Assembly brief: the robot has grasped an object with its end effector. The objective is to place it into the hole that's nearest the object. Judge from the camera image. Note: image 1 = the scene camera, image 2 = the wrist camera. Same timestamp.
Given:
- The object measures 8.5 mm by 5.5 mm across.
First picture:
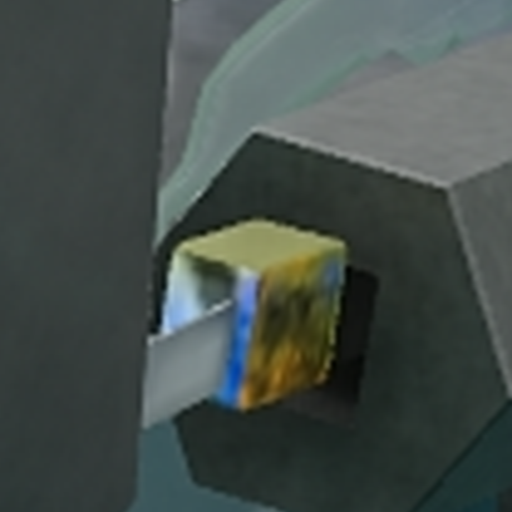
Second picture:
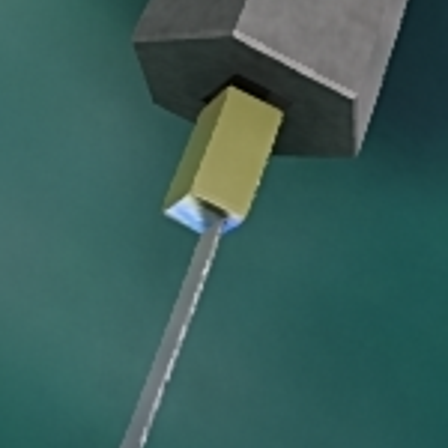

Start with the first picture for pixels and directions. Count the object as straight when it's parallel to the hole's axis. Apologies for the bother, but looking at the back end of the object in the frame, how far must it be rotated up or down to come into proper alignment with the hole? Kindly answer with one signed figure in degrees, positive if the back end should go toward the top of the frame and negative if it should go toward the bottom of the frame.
-2°
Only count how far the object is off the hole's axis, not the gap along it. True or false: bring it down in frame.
True
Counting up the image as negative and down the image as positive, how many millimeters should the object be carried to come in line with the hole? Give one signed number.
+2.5 mm
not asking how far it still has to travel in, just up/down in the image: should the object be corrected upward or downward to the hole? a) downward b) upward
a
